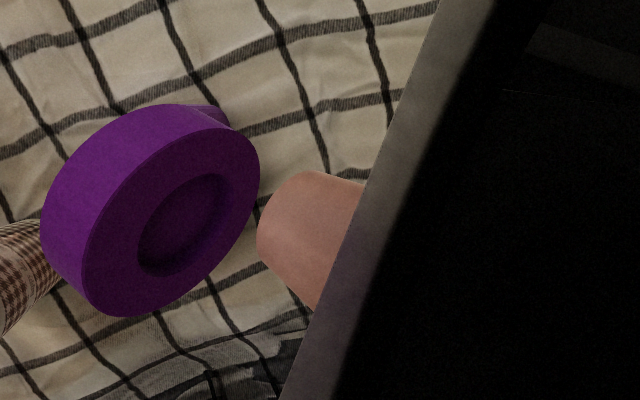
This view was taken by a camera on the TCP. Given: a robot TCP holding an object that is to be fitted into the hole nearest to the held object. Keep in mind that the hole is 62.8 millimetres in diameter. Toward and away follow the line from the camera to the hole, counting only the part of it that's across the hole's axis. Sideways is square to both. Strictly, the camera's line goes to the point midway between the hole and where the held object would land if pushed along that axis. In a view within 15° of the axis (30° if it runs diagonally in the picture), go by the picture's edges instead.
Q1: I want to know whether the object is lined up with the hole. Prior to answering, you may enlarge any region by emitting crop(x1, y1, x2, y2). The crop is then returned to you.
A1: crop(70, 60, 380, 370)
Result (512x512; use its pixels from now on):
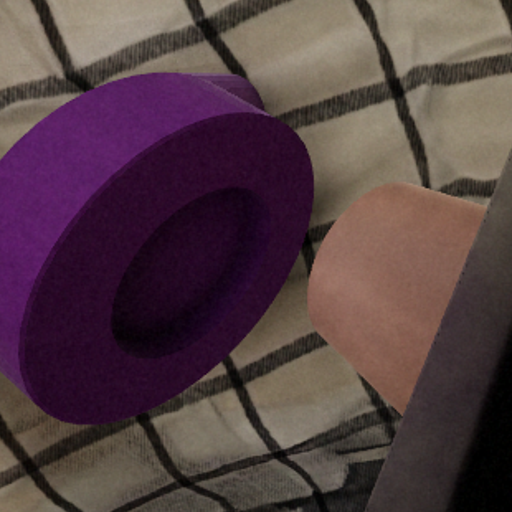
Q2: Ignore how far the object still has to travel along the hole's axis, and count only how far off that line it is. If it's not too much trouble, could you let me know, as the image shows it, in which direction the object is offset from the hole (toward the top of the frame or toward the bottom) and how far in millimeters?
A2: Toward the top of the frame, 33.8 mm
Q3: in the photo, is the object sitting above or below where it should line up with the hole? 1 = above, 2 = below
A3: 1
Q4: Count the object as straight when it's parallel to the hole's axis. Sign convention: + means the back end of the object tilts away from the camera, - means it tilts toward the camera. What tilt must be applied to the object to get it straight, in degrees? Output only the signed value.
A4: +17.1
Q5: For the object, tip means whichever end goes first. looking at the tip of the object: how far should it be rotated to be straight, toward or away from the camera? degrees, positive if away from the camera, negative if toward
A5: -17.1°
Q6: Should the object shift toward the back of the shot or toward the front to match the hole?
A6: Toward the front
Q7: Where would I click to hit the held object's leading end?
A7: (373,262)
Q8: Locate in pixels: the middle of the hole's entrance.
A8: (201,274)
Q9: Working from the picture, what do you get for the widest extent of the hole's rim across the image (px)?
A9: 206 px
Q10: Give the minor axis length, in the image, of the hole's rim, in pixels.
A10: 110 px
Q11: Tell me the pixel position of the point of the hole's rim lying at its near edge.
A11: (140,246)
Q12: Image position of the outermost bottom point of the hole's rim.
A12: (139,358)
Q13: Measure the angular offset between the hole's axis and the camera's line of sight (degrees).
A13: 57.3°
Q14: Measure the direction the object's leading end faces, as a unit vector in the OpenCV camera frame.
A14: [-0.73, -0.37, 0.57]
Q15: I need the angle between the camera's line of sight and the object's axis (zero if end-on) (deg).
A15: 53.2°
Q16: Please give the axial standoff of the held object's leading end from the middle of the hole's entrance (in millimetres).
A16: 41.0 mm
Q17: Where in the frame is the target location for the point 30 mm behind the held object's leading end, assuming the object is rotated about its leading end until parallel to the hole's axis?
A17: (449,309)
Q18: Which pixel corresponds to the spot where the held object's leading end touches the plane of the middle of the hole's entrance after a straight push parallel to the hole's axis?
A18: (281,205)
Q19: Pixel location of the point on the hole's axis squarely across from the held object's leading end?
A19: (298,343)
